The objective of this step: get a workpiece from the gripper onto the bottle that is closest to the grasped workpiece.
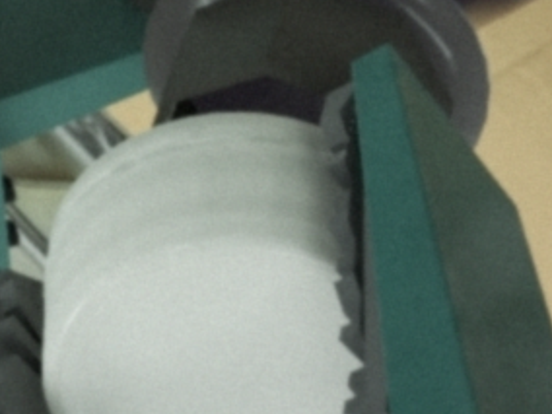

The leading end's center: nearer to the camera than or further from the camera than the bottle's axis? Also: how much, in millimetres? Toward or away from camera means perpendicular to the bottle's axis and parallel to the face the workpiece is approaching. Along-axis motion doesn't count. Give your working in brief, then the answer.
Leading end at [233, 256], bottle at [281, 183]
Gap along the axis ≈ 12.2 mm
Pushed straight on, it lands at [260, 175]
Its miss has a component of 0.9 px nearer to the camera
Scale that way ≈ 6.9 px/mm
Offset = 0.9 / 6.9 = 0.1 mm
So: 0.1 mm nearer
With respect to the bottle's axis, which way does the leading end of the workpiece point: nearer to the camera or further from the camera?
further
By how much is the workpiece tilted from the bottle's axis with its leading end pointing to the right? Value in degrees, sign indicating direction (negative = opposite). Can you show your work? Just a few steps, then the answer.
Leading end at [233, 256]
10 mm back along its center line: [236, 325]
If it were straight, that would be at [209, 327]
The difference has a component of 25.2 px to the right
At about 10.52 px/mm, that's 25.2 / 10.52 = 2.4 mm
Its rear end leans asin(2.4 / 10) = 14° that way, so its leading end points to the left
So: -14
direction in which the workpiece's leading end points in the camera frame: [0.05, -0.59, 0.80]
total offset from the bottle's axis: 2.3 mm
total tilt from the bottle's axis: 15°
